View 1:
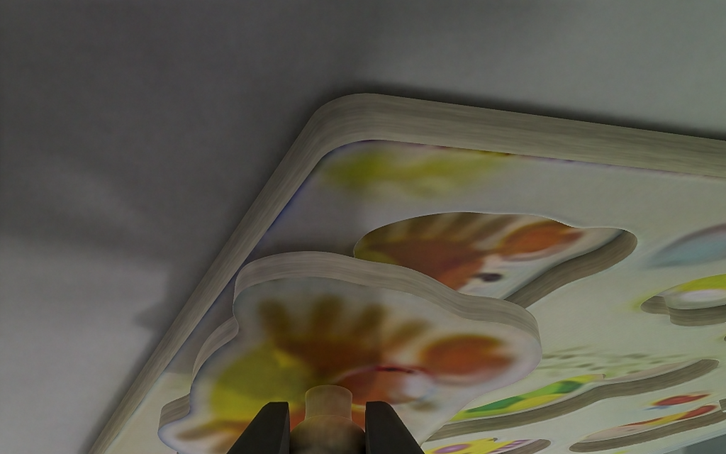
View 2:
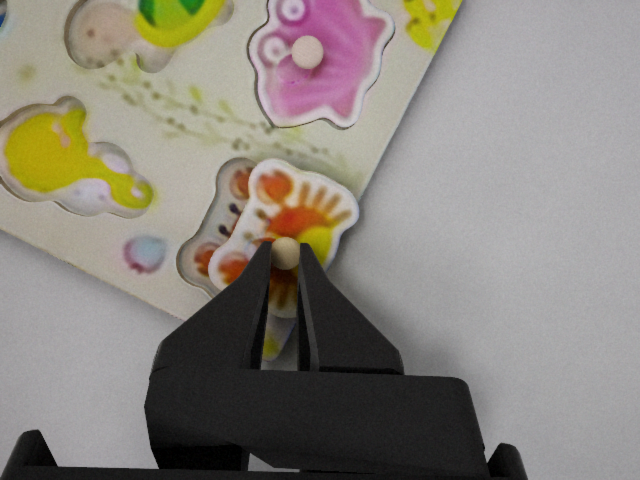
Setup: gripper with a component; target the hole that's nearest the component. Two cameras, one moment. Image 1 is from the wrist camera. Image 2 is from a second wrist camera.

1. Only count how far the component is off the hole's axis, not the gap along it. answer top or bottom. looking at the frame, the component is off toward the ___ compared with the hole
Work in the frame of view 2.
bottom
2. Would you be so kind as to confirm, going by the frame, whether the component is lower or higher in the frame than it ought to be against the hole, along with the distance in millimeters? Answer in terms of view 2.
Lower, 0.6 mm
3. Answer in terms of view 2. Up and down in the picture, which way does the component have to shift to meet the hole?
Up
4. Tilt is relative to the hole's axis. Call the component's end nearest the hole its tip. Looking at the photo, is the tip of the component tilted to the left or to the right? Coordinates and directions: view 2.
To the left.
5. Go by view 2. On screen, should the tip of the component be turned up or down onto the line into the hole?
down
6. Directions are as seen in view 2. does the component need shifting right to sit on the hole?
no
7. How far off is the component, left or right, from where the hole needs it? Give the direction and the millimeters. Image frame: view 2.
16.1 mm right
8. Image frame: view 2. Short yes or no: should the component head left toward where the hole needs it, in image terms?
Yes
